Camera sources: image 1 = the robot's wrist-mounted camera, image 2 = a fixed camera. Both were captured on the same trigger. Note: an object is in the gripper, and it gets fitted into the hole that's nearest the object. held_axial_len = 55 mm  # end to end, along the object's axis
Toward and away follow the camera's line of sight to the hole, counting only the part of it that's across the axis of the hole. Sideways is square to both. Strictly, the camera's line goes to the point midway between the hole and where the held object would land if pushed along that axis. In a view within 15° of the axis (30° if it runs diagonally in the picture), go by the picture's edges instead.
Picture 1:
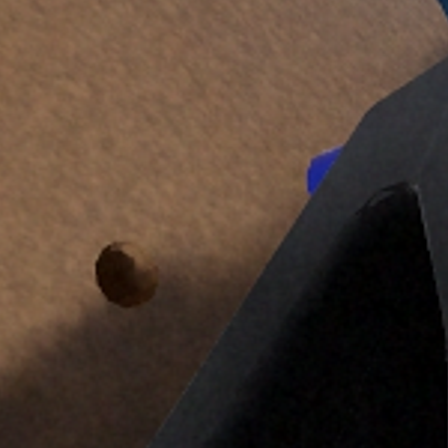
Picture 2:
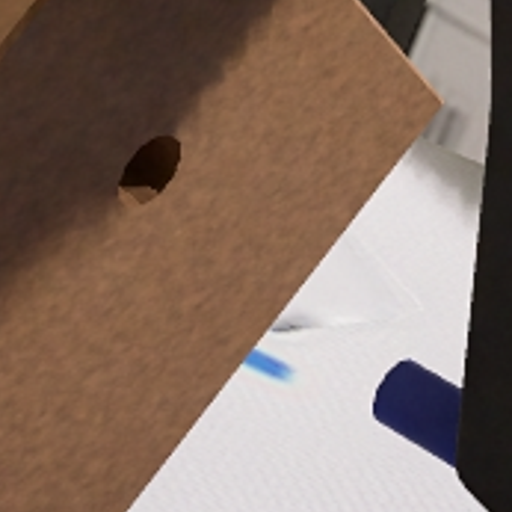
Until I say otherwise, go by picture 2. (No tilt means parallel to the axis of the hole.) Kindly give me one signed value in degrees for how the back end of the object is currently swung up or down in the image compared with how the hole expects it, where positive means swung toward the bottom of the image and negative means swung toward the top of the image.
-7°
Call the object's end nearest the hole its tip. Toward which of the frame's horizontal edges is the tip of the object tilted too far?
Toward the bottom edge
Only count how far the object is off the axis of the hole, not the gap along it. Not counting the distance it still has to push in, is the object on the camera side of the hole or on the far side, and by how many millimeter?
On the camera side, 0.7 mm.
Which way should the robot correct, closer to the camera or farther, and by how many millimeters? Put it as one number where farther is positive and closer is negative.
+0.7 mm
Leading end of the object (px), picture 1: [332, 183]
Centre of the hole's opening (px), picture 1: [127, 274]
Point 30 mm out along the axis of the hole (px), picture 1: [293, 196]
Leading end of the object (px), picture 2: [395, 391]
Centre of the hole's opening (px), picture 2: [150, 171]
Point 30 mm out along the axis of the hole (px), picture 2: [383, 353]
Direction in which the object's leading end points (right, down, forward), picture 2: [-0.68, -0.32, 0.66]
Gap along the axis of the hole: 33.3 mm
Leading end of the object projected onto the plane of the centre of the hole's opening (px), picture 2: [134, 185]
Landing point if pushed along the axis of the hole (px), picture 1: [142, 270]
